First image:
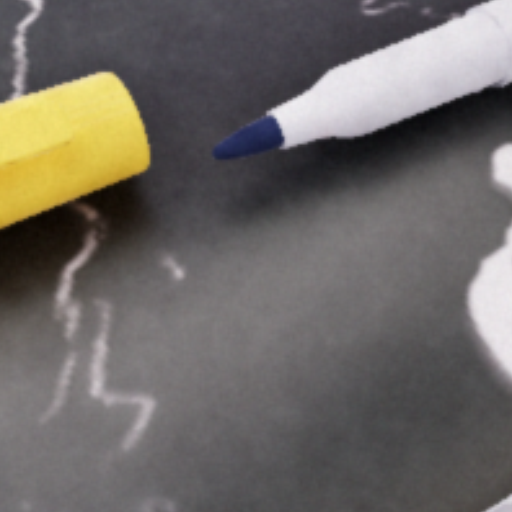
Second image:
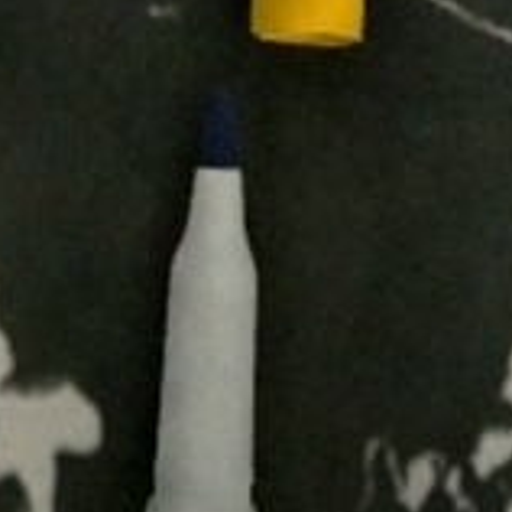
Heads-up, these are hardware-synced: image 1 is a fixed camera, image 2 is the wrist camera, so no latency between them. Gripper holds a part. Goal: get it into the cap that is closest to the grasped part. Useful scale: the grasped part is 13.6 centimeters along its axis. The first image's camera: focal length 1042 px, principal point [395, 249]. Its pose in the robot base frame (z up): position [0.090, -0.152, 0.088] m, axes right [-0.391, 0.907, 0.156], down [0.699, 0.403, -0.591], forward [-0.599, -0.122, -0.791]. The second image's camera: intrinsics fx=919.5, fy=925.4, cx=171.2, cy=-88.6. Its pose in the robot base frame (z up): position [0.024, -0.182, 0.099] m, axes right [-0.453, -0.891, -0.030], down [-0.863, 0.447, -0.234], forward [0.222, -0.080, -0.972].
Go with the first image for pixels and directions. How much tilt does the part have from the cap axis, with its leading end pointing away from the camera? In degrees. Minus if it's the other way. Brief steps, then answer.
Leading end at [212, 155]
30 mm back along its center line: [439, 65]
If it were straight, that would be at [442, 67]
The difference has a component of 2.0 px further from the camera
At about 4.73 px/mm, that's 2.0 / 4.73 = 0.4 mm
Its back end leans asin(0.4 / 30) = 1° that way, so its leading end points nearer to the camera
Answer: -1
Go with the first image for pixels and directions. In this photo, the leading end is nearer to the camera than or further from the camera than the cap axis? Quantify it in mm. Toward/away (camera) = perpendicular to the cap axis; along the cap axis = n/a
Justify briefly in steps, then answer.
The first image: leading end at [212, 155], cap at [125, 121]
The second image: leading end at [222, 90], cap at [305, 38]
Let g be the gap along the axis, d the offset away from the first image's camera, and s the offset downward in the first image
s ≈ 6.3 mm
In the first image it looks 6.9 mm out along the axis: 0.96 g - 0.28 d + 0.01 s = 6.9
In the second image it looks -7.9 mm across the axis (right is positive): 0.54 d - 0.84 s = -7.9
Solving: g = 5.7 mm, d = -4.8 mm
Answer: 4.8 mm nearer
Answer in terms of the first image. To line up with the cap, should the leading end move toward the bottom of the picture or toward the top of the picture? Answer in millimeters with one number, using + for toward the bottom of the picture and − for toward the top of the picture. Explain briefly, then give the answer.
Leading end at [212, 155], cap at [125, 121]
Gap along the axis ≈ 5.7 mm
Pushed straight in, it lands at [162, 174]
Its miss has a component of 62.9 px toward the bottom of the picture
Scale that way ≈ 9.95 px/mm
Offset = 62.9 / 9.95 = 6.3 mm
Answer: -6.3
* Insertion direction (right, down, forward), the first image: [-0.81, 0.38, -0.45]
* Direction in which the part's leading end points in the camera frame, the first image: [-0.80, 0.39, -0.46]
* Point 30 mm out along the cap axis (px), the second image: [290, 364]
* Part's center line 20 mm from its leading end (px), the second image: [212, 306]
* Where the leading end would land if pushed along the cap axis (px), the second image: [226, 32]
